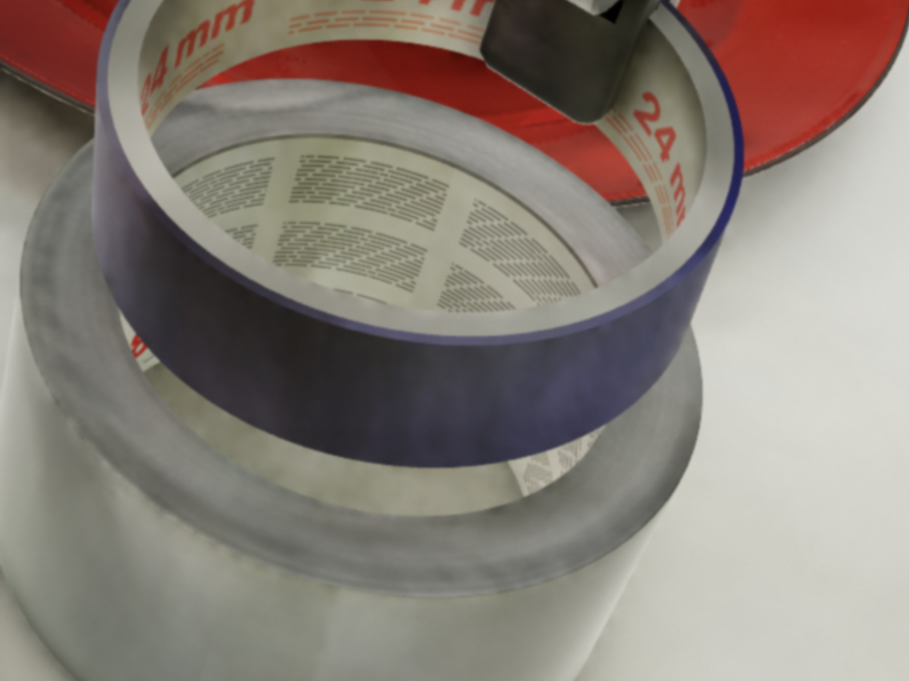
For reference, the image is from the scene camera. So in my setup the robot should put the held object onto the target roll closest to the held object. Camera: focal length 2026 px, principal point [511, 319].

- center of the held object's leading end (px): [402, 221]
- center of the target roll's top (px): [376, 309]
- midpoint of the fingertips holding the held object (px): [558, 63]
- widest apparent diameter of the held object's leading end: 611 px
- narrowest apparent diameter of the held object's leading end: 441 px
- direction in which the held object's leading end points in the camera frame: [-0.18, 0.65, 0.74]
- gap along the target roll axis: 17 mm
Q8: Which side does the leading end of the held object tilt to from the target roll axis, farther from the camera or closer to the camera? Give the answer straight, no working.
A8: farther
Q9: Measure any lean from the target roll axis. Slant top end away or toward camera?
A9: away
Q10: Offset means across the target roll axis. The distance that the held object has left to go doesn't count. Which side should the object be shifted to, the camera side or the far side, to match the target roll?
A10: The camera side, 1 mm.
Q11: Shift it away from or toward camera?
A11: Toward
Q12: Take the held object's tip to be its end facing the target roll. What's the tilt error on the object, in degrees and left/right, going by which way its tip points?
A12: 5° right
